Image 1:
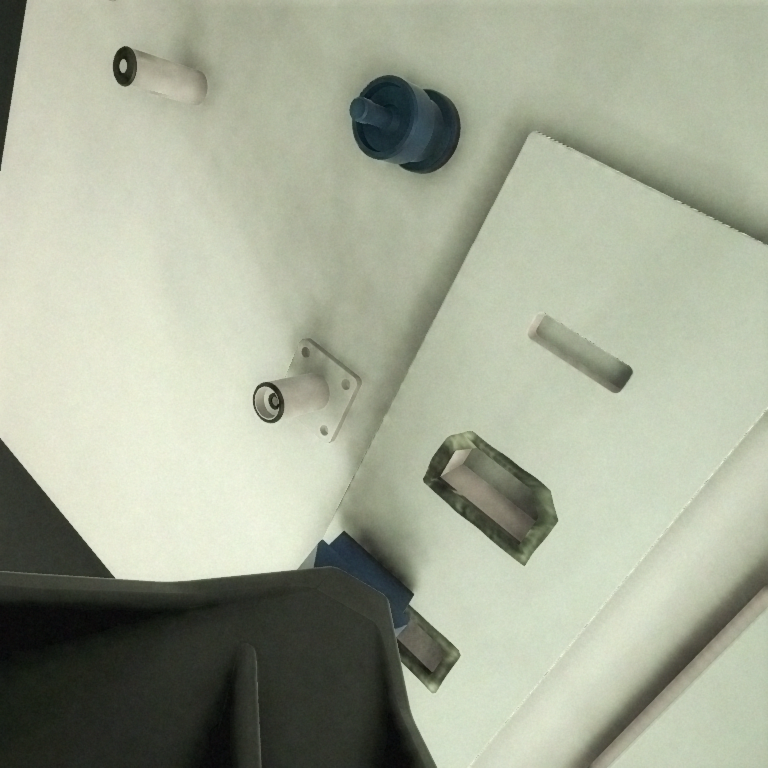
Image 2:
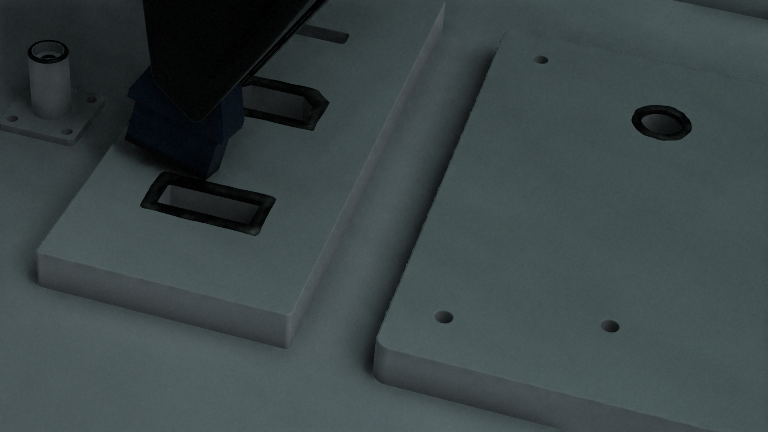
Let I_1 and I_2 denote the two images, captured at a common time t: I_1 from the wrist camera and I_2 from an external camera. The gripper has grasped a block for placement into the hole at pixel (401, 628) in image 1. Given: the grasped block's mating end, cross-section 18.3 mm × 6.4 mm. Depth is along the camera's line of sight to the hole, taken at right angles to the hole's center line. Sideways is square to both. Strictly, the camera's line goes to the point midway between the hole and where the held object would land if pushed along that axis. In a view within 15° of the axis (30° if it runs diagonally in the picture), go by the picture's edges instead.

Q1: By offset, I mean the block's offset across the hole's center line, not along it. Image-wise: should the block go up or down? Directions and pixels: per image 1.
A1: Down
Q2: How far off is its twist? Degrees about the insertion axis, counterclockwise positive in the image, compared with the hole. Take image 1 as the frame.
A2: -7
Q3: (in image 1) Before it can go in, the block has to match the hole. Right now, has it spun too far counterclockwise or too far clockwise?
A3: clockwise
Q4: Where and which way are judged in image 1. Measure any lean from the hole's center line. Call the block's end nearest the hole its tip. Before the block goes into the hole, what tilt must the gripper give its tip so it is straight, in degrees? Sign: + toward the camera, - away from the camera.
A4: +12°
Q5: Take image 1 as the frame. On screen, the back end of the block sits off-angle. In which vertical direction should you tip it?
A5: Up
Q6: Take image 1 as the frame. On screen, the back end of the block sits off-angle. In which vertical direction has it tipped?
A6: Down
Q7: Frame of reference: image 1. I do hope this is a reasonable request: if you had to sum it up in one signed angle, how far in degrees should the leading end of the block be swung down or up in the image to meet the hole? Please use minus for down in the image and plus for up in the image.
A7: -9°
